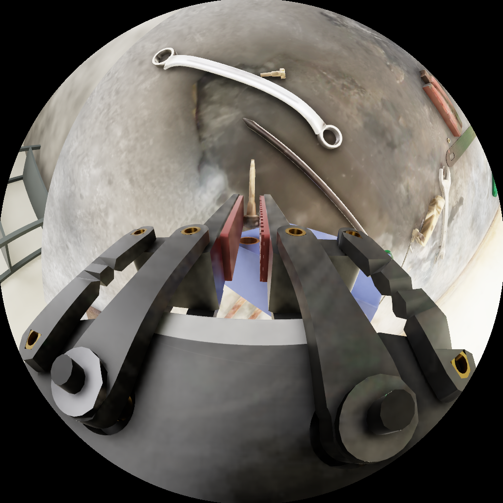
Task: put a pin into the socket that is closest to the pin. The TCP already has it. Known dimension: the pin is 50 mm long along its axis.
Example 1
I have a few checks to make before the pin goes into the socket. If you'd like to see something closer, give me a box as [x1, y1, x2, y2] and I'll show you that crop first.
[210, 160, 320, 270]
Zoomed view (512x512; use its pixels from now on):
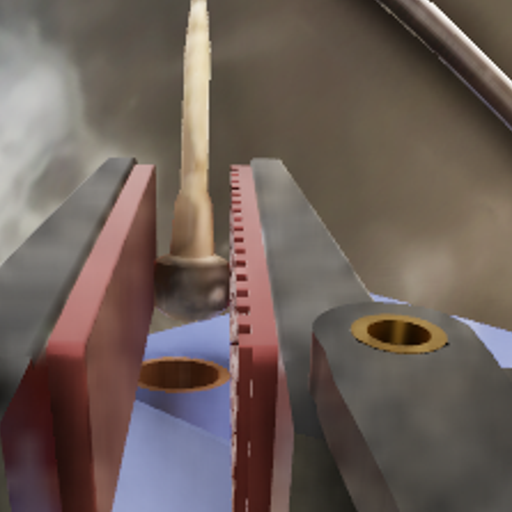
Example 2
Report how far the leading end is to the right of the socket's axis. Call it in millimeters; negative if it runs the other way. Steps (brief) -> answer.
Leading end at [190, 316], socket at [176, 374]
Gap along the axis ≈ 8.6 mm
Pushed straight in, it lands at [189, 368]
Its miss has a component of 12.9 px right
Scale that way ≈ 6.31 px/mm
Offset = 12.9 / 6.31 = 2.0 mm
So: 2.0
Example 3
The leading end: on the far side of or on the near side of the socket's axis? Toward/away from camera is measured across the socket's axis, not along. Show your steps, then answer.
Leading end at [190, 316], socket at [176, 374]
Gap along the axis ≈ 8.6 mm
Pushed straight in, it lands at [189, 368]
Its miss has a component of 6.0 px to the far side
Scale that way ≈ 2.18 px/mm
Offset = 6.0 / 2.18 = 2.8 mm
So: far side
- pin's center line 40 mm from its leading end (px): [197, 58]
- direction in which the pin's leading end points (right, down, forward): [-0.03, 0.92, 0.40]
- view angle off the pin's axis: 74 degrees
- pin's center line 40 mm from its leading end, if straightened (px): [194, 58]
